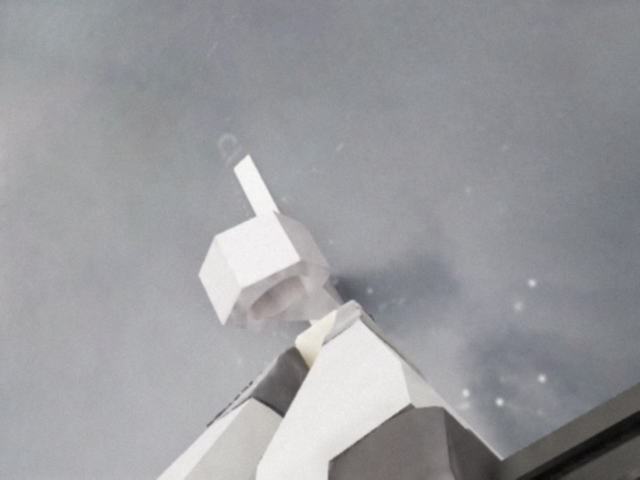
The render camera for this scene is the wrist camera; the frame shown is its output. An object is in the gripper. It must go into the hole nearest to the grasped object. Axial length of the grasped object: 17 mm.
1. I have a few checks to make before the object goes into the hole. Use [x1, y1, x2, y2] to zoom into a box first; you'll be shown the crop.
[170, 210, 370, 410]
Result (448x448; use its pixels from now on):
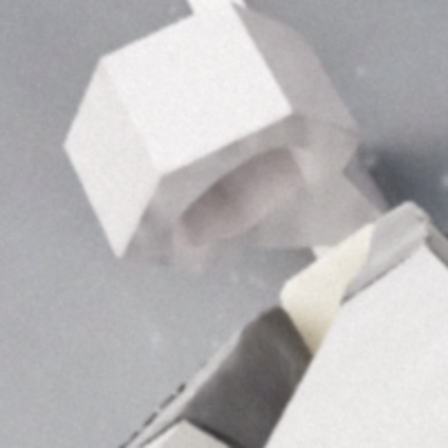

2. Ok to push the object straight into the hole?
Not yet. Swing the object's tail end 2° left and 13° toward the camera, pivoting on its leading end. Move the object 6.0 mm left and 9.9 mm away from the camera. Then slide it straight in.

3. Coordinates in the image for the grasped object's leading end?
[332, 252]

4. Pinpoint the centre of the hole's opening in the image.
[243, 198]

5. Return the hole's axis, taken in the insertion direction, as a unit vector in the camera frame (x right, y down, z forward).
[-0.46, -0.75, 0.48]

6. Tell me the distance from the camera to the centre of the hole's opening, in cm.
18.3 cm

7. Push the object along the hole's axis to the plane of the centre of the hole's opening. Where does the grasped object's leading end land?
[269, 140]
